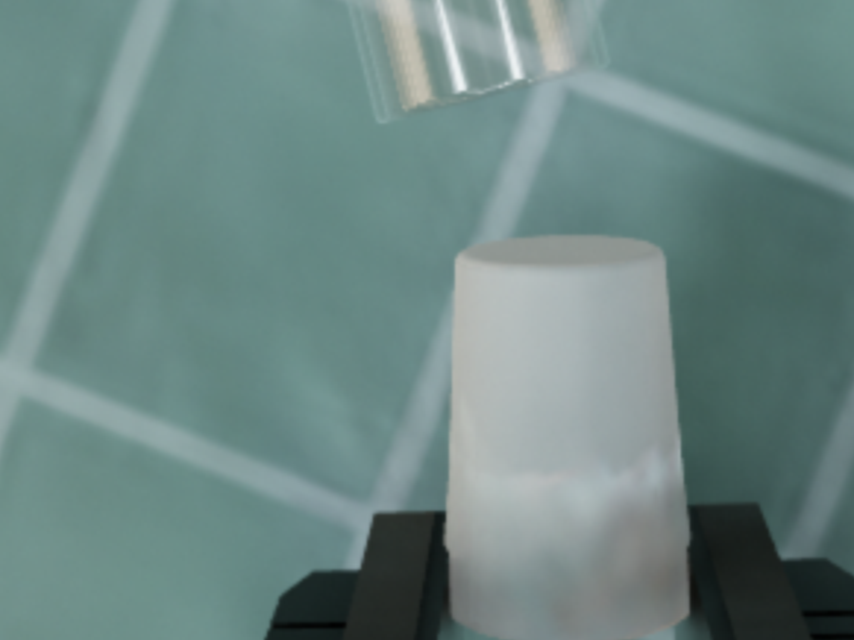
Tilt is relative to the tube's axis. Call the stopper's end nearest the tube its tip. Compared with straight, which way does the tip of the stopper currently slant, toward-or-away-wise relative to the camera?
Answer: Toward the camera
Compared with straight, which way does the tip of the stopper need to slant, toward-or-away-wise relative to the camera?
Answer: Away from the camera
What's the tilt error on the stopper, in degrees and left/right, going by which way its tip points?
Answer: 12.1° right
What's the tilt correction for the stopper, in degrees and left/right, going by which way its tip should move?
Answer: 12.1° left
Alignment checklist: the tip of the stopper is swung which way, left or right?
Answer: right
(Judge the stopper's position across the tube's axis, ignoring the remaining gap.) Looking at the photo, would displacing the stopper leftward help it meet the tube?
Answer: Yes
